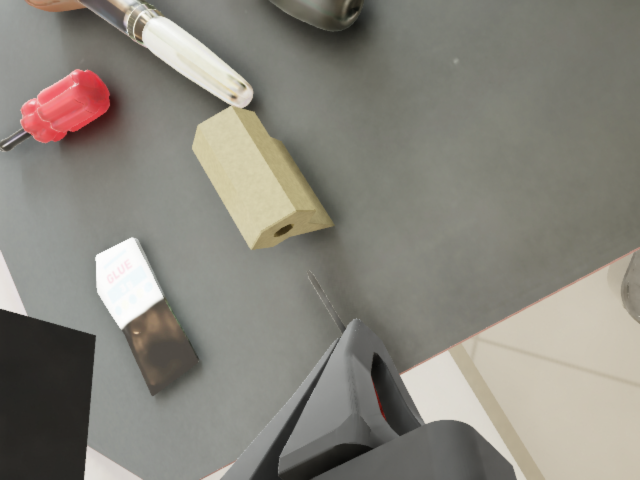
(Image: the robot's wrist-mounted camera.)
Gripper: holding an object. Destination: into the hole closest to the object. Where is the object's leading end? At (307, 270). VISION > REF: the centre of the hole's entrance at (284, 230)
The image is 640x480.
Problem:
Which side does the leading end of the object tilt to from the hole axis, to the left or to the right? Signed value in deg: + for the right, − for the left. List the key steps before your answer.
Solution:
Leading end at (307, 270)
20 mm back along its center line: (336, 318)
If it were straight, that would be at (336, 318)
The difference has a component of 0.1 px to the left
At about 2.88 px/mm, that's 0.1 / 2.88 = 0.0 mm
Its tail end leans asin(0.0 / 20) = 0° that way
=> 0
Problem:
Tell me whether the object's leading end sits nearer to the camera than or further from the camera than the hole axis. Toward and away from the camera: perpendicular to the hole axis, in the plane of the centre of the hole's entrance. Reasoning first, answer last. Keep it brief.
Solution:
Leading end at (307, 270), hole at (284, 230)
Gap along the axis ≈ 14.5 mm
Pushed straight in, it lands at (287, 236)
Its miss has a component of 6.7 px further from the camera
Scale that way ≈ 0.76 px/mm
Offset = 6.7 / 0.76 = 8.8 mm
=> Further
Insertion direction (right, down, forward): [-0.51, -0.83, 0.22]
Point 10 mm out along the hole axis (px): (298, 254)
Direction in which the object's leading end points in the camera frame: [-0.51, -0.83, 0.23]
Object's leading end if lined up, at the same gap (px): (305, 265)
